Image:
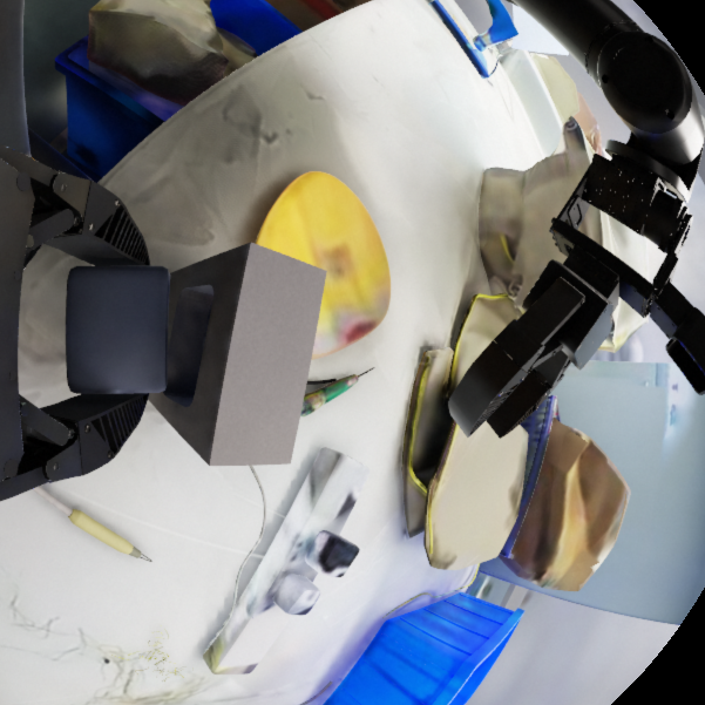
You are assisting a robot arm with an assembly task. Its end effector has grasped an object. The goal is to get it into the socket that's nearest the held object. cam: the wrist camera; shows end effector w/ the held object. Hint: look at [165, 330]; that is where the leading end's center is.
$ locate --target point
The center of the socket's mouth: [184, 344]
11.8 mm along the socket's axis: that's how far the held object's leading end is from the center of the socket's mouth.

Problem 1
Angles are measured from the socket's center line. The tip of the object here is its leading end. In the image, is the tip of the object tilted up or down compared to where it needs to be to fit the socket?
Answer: up
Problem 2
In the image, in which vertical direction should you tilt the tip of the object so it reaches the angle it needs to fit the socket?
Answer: Down
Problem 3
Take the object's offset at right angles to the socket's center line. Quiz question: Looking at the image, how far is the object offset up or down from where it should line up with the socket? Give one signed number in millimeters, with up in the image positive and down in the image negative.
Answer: +5.5 mm
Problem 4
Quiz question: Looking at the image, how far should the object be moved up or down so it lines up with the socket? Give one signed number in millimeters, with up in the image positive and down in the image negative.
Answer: -5.5 mm
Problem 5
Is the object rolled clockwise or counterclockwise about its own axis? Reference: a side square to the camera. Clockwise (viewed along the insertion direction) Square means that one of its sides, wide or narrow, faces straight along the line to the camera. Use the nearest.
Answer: clockwise
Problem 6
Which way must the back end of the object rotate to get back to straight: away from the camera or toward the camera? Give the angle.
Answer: Toward the camera, 12°
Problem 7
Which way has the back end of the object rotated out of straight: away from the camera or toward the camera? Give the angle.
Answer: Away from the camera, 12°
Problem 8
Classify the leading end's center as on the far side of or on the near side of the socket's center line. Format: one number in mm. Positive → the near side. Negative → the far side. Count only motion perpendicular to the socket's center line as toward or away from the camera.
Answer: 0.2
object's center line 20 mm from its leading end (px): [128, 329]
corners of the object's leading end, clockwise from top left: [171, 264], [168, 400], [163, 377], [165, 275]
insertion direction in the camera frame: [0.82, 0.17, 0.55]
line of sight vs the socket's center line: 72 degrees
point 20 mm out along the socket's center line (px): [148, 337]
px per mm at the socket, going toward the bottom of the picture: 1.9
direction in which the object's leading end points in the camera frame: [0.93, 0.01, 0.36]
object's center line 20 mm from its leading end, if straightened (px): [129, 322]
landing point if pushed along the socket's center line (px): [186, 334]
